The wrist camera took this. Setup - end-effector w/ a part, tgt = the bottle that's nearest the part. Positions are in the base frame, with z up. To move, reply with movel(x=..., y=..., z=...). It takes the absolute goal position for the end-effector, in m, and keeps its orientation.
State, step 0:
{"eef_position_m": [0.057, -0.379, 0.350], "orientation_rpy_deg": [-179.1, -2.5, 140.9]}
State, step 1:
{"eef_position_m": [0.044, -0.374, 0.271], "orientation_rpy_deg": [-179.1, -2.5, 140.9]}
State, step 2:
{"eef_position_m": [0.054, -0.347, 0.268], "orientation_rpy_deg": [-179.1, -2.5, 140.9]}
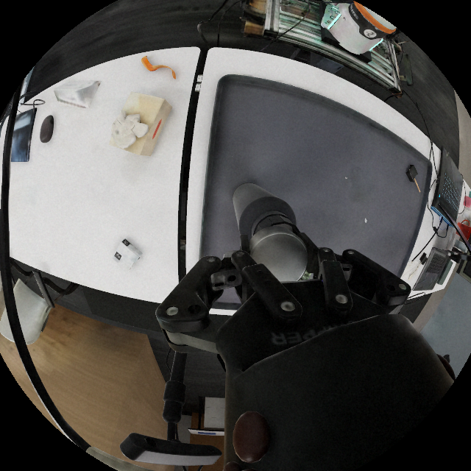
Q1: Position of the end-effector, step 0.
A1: [0.057, -0.379, 0.350]
